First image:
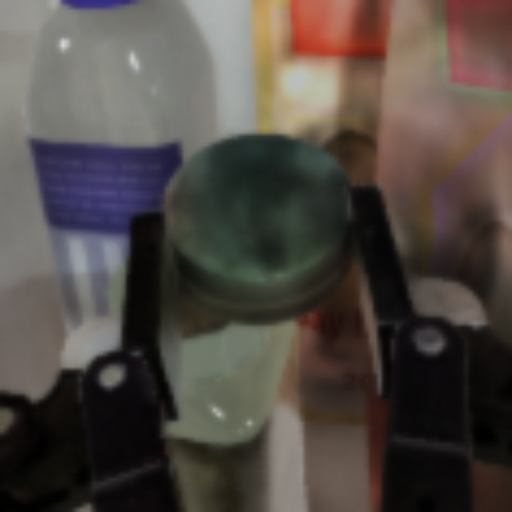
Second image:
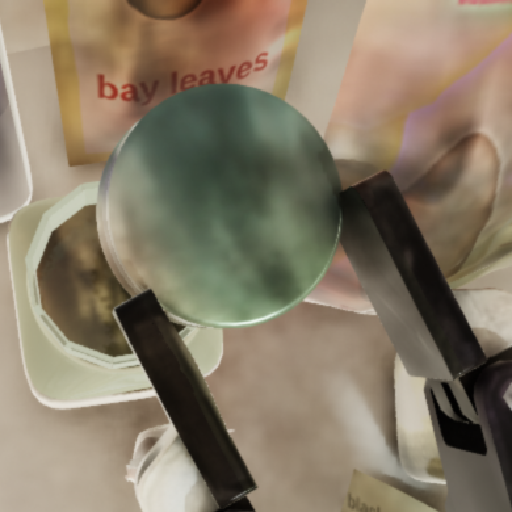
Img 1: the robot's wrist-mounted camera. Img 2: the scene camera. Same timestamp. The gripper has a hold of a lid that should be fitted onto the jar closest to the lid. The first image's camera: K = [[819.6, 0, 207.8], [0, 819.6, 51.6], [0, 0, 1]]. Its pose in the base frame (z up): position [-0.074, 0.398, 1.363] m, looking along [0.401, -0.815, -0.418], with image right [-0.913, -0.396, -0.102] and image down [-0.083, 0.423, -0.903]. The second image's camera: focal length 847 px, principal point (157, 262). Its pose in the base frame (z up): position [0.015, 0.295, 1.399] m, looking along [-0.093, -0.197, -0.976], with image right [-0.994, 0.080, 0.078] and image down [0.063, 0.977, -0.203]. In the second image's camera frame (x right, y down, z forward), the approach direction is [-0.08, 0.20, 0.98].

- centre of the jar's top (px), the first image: (185, 284)
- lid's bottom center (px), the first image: (260, 243)
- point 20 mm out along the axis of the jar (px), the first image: (176, 217)
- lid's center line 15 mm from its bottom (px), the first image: (256, 200)
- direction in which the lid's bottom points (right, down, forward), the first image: [0.10, 0.79, 0.60]
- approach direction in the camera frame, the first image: [0.10, 0.90, 0.42]
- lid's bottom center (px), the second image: (207, 213)
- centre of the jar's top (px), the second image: (121, 268)
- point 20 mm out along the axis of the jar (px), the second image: (125, 246)
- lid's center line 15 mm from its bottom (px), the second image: (227, 207)
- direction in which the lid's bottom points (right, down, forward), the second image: [-0.18, 0.02, 0.98]
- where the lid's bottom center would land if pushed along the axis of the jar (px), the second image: (201, 225)
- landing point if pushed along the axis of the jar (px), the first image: (263, 277)
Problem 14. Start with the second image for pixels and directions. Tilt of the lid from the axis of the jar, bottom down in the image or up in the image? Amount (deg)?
up, 11°
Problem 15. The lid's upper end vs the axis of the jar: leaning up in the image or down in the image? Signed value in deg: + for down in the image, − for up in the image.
11
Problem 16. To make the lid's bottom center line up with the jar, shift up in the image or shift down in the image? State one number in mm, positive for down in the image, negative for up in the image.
9
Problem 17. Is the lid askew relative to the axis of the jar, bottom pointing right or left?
left
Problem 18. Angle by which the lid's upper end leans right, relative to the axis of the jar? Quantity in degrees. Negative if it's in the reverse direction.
6
